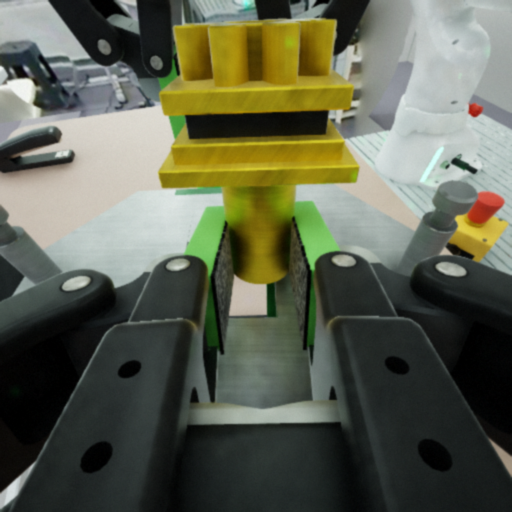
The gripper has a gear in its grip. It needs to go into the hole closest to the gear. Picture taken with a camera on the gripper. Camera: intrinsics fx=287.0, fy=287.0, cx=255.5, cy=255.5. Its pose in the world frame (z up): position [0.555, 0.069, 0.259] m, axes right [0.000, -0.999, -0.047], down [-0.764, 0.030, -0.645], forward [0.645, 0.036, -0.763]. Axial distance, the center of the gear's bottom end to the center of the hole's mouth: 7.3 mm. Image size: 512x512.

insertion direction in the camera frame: [0.05, 0.64, 0.76]
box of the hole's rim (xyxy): [171, 239, 276, 319]
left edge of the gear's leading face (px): (230, 266)
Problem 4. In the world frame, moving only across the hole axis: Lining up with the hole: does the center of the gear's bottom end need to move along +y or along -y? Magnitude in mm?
13.2 mm +y
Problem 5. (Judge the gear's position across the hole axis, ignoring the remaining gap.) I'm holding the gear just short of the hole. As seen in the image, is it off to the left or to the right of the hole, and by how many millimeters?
To the right, 13.1 mm
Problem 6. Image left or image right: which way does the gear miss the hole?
Image right
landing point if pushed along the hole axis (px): (261, 274)
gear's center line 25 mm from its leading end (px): (259, 202)
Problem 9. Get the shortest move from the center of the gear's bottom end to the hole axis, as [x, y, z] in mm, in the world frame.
[0.3, 13.2, 0.0]
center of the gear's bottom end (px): (260, 262)
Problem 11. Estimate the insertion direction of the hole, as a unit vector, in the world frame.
[0.00, 0.00, -1.00]
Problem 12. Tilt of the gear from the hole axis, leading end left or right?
left
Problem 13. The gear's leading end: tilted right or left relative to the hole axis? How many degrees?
2.0° left
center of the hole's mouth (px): (227, 275)
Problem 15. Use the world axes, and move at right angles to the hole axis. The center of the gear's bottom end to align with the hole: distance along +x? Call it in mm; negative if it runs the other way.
0.3
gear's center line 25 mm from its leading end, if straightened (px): (258, 210)
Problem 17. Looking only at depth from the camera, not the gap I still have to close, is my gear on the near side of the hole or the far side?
It's on the near side.
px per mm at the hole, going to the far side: 2.1
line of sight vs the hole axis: 37.2°
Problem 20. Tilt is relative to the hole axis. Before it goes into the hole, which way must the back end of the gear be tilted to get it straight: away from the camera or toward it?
The back end must be tilted 9.1° toward the camera.
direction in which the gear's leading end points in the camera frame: [0.03, 0.76, 0.65]
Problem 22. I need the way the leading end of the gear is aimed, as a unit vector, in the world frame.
[-0.16, 0.01, -0.99]
